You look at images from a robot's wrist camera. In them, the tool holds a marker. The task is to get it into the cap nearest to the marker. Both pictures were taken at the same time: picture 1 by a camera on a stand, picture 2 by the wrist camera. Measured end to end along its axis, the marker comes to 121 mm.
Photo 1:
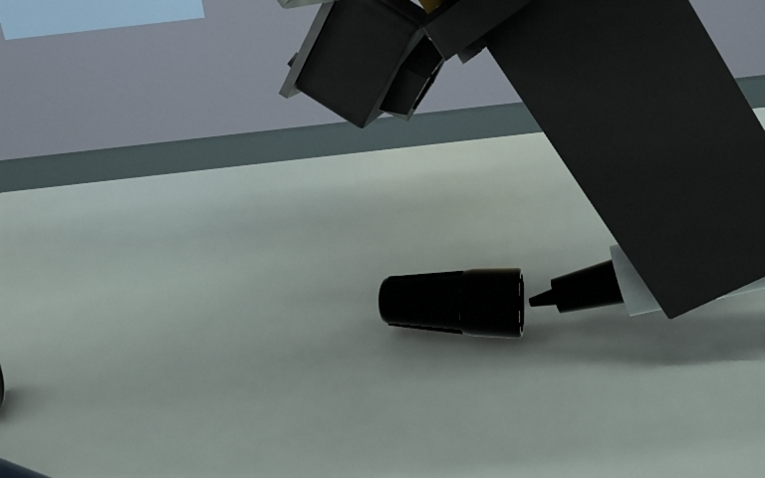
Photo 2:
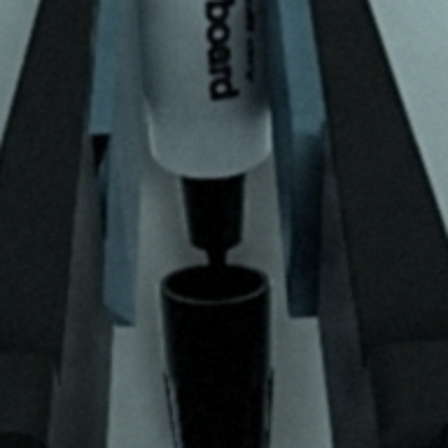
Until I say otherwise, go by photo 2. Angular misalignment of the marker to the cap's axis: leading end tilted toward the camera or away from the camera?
Away

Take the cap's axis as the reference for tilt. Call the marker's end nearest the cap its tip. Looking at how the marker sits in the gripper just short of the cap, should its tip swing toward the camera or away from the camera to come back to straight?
Its tip should swing 16.3° toward the camera.

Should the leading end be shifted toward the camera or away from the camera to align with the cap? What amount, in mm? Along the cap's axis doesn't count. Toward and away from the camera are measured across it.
Away, 0.3 mm

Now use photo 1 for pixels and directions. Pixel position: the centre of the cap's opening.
(521, 302)

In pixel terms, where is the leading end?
(530, 302)

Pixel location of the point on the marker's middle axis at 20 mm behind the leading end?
(620, 280)

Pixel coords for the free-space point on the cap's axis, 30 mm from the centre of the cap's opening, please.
(663, 305)

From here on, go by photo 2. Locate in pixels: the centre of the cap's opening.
(214, 282)

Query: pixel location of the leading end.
(217, 270)

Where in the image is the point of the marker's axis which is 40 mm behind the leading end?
(203, 6)

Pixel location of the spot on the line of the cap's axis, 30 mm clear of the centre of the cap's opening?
(205, 70)

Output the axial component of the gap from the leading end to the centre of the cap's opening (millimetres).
1.9 mm

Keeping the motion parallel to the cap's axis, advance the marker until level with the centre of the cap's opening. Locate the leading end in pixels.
(218, 282)

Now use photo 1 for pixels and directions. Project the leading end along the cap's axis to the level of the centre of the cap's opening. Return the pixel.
(521, 302)
